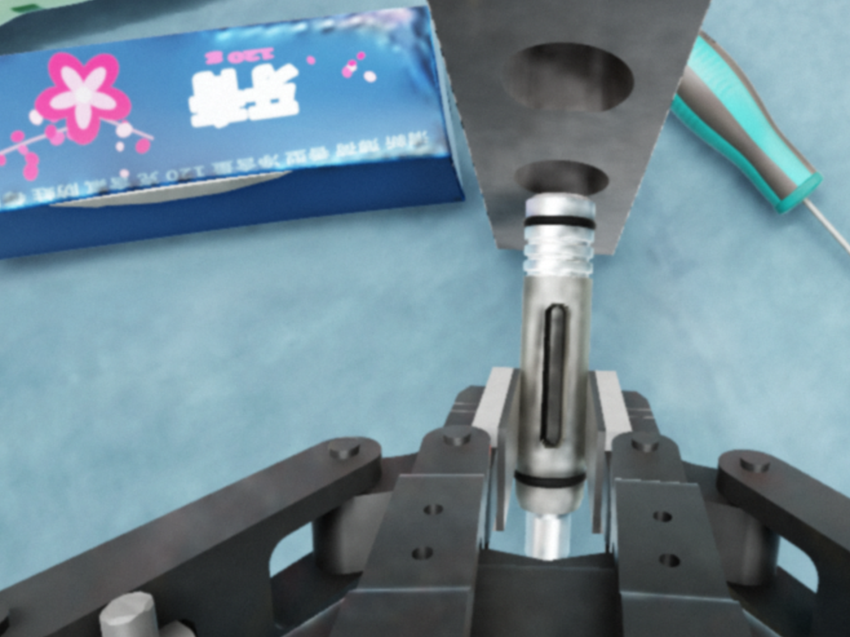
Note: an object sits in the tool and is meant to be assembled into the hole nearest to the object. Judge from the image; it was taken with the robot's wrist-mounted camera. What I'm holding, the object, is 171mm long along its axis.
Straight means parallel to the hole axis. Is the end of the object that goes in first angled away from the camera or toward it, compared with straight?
toward
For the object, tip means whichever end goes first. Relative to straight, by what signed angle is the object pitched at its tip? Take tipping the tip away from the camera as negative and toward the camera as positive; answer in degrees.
+10.6°
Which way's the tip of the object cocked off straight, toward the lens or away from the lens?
Toward
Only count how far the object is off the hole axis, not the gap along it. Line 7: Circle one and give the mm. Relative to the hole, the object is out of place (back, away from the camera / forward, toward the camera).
Back, away from the camera, 4.0 mm
